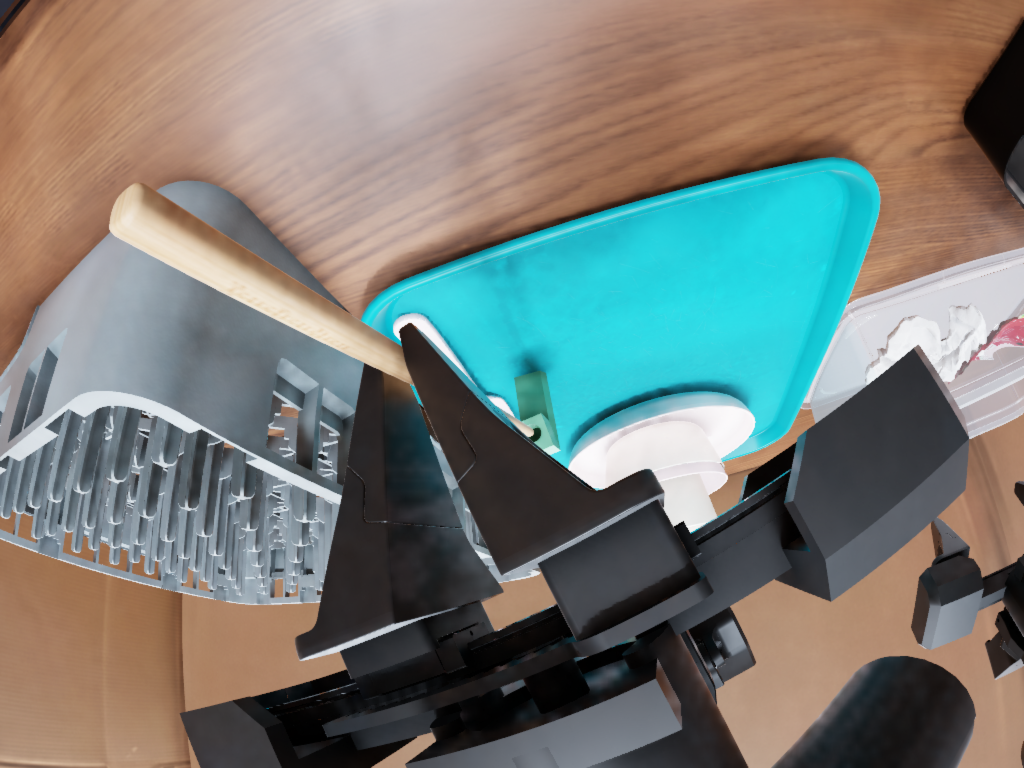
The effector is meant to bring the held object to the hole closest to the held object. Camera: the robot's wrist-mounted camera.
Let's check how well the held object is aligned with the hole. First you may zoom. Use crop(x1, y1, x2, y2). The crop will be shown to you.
crop(490, 370, 590, 470)
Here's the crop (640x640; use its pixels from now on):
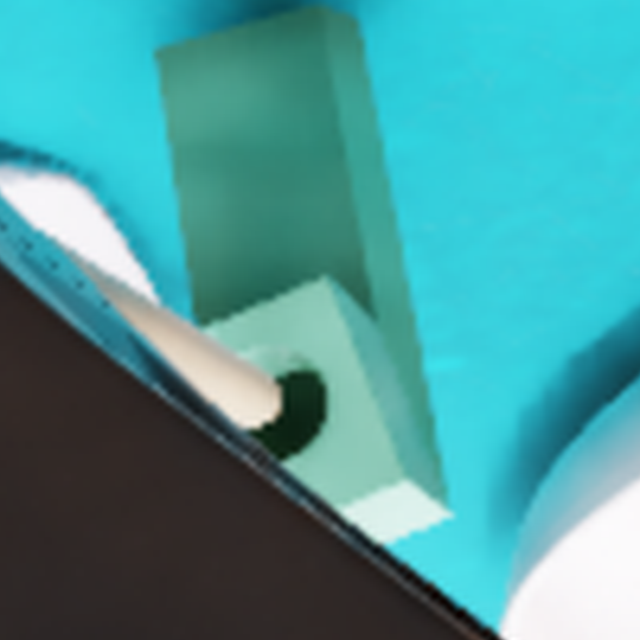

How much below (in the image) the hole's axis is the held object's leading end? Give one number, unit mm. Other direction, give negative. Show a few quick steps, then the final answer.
Leading end at (255,399), hole at (269,404)
Gap along the axis ≈ 11.9 mm
Pushed straight in, it lands at (283,419)
Its miss has a component of 15.9 px toward the bottom of the picture
Scale that way ≈ 10.82 px/mm
Offset = 15.9 / 10.82 = 1.5 mm
Answer: 1.5

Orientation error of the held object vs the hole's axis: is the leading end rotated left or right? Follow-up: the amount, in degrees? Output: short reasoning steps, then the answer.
Leading end at (255,399)
20 mm back along its center line: (203,372)
If it were straight, that would be at (204,363)
The difference has a component of 1.6 px left
At about 12.01 px/mm, that's 1.6 / 12.01 = 0.1 mm
Its tail end leans asin(0.1 / 20) = 0° that way
Answer: 0°

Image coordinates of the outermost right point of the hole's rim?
(328,401)

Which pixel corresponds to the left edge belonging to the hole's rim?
(211,406)

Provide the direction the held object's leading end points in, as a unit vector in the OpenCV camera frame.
[0.25, 0.21, 0.95]

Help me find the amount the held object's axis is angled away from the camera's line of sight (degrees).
14

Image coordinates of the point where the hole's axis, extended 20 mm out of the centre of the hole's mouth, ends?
(222,369)

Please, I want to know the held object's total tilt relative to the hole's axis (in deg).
2
